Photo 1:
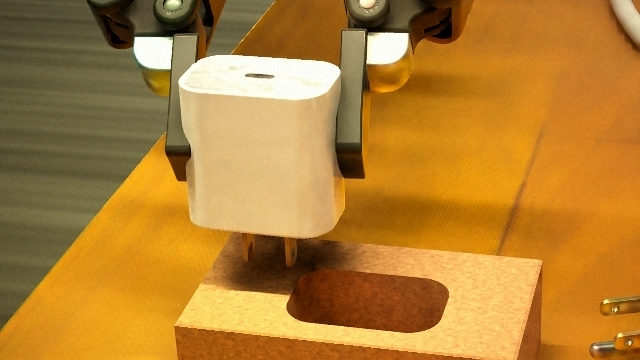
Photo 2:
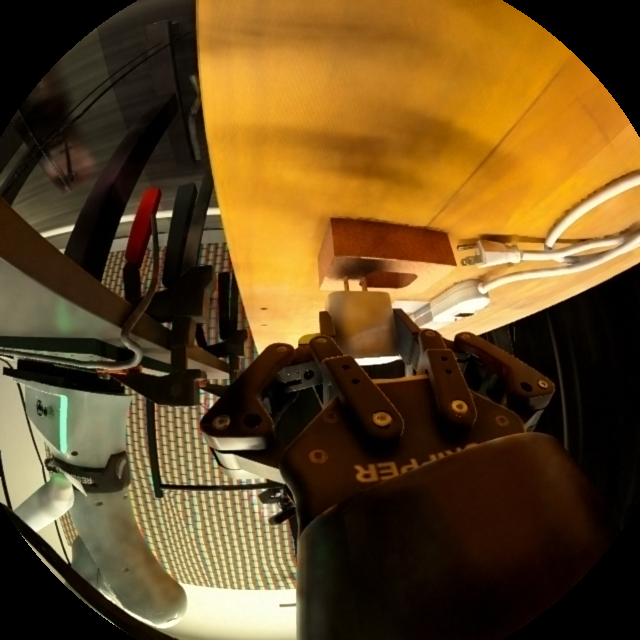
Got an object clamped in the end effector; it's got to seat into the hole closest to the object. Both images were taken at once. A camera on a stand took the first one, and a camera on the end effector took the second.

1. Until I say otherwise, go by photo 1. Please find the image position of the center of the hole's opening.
(367, 299)

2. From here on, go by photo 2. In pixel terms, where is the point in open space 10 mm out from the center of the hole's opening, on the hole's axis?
(390, 292)

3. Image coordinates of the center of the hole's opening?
(388, 280)

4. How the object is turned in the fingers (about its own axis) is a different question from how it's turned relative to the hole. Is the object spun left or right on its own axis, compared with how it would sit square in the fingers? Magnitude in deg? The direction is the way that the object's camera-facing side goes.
10° right

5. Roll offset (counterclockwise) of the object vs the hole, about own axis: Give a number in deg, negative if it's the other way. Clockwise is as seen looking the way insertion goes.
-1

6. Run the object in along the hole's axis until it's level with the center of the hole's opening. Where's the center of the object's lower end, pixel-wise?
(353, 273)

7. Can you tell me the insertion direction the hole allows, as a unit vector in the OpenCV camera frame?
[-0.06, -0.96, 0.28]

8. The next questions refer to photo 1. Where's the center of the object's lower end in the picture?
(270, 261)

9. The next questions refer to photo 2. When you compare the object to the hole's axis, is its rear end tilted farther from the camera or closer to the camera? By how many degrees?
1° closer

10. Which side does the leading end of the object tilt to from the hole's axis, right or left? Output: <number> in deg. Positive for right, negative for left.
-1

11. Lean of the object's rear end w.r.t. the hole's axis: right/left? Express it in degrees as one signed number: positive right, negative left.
1

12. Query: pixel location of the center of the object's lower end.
(354, 277)

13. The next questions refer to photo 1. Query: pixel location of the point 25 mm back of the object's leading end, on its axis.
(266, 183)

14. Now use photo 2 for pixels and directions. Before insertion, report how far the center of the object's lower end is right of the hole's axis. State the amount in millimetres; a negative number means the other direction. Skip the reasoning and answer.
-24.2

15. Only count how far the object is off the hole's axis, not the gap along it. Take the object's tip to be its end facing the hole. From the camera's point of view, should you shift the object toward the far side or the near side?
The far side

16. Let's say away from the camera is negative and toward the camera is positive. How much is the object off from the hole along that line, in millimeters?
+21.5 mm

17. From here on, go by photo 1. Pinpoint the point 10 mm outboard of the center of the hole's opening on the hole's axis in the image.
(366, 269)

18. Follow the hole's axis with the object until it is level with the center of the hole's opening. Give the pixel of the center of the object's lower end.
(271, 271)

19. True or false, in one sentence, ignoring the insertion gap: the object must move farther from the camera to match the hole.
False, it must not move farther from the camera.

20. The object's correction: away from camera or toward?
Toward the camera.
